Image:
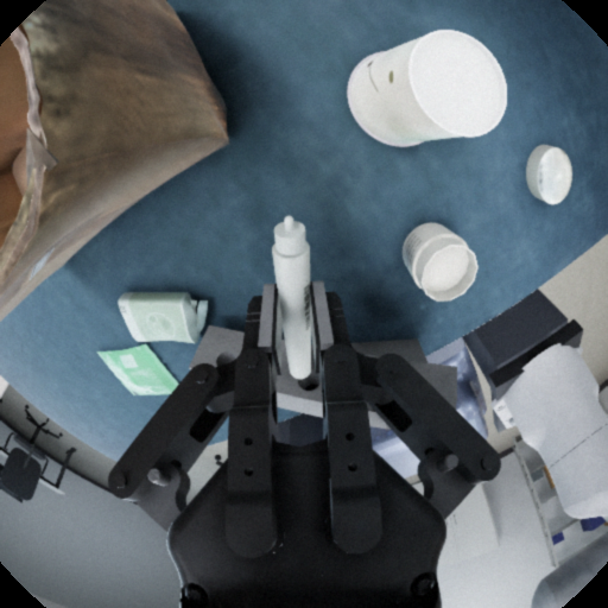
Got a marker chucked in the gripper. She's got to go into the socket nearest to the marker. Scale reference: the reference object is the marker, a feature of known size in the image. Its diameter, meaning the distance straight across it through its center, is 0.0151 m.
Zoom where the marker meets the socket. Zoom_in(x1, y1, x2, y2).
zoom_in(250, 300, 370, 420)
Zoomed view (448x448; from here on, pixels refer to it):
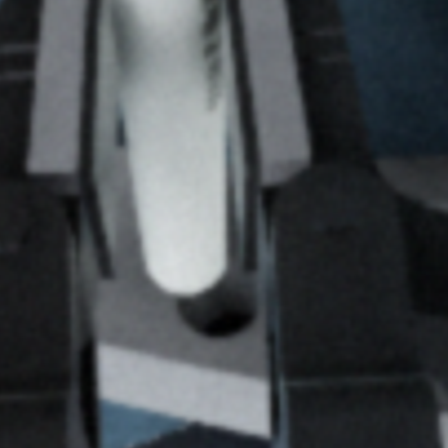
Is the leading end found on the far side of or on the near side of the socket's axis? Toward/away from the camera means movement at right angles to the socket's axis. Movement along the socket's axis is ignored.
Far side
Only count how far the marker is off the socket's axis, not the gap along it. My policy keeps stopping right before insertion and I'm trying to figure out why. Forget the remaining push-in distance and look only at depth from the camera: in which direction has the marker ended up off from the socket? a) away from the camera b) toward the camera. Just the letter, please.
a
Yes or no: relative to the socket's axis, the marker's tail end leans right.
Yes
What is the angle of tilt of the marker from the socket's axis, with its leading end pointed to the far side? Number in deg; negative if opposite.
-1
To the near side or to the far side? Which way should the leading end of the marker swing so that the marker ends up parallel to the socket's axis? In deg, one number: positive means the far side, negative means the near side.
1
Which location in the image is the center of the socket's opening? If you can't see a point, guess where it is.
(219, 297)
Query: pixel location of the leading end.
(186, 259)
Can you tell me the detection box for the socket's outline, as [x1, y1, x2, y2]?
[176, 257, 262, 337]
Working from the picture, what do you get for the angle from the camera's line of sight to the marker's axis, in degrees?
27°
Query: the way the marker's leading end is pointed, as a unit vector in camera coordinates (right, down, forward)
[0.03, 0.65, 0.76]
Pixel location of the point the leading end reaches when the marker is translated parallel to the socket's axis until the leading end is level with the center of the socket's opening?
(192, 278)
